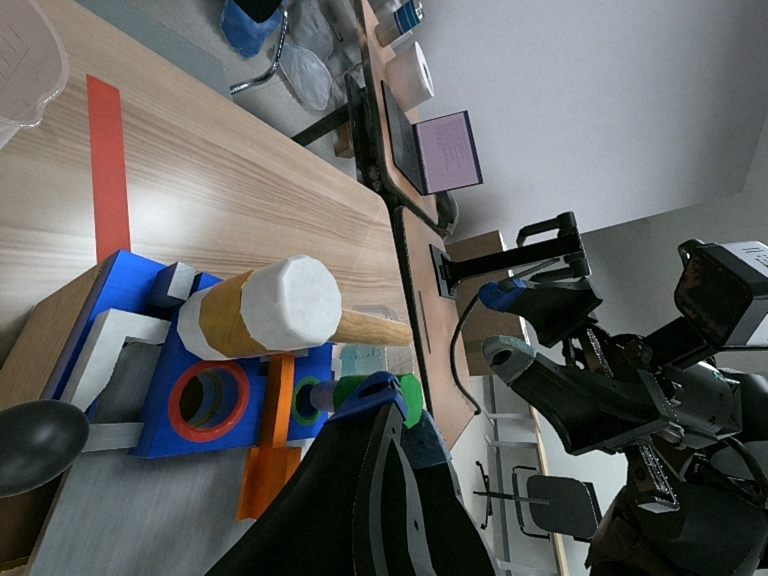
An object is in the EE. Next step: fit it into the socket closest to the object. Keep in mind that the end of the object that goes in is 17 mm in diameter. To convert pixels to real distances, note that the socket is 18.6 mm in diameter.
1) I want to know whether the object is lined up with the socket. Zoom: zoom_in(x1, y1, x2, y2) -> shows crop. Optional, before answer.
zoom_in(270, 350, 370, 450)
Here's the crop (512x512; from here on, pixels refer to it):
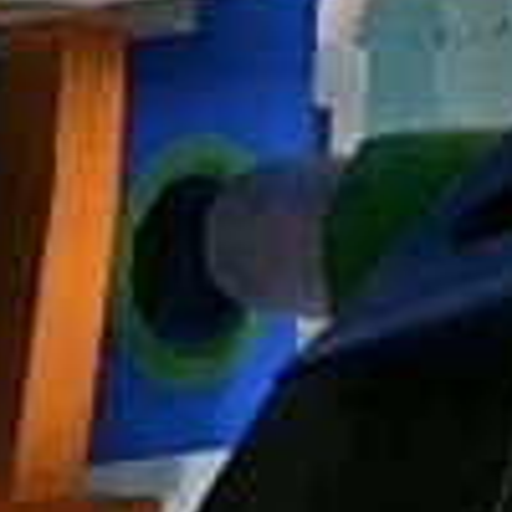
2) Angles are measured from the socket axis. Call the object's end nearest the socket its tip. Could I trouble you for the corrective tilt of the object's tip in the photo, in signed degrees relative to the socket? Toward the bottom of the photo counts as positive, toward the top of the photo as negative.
+3°
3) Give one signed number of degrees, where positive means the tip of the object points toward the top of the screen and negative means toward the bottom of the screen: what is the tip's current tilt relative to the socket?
3
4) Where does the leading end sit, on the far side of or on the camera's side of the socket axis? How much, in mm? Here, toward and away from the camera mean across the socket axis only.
far side, 2.9 mm
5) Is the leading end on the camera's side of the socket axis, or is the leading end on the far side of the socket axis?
far side
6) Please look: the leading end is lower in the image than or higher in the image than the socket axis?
higher
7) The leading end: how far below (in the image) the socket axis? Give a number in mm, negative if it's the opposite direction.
-2.5
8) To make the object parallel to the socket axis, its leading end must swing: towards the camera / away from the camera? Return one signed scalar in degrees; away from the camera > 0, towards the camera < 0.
-8
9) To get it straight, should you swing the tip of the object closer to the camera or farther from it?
closer
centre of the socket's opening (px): [199, 257]
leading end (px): [254, 232]
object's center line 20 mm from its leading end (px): [376, 238]
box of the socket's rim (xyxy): [134, 166, 258, 352]
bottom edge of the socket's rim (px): [193, 353]
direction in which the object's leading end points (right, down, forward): [-0.79, 0.20, 0.58]
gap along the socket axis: 5.5 mm
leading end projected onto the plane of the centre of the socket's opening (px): [219, 233]
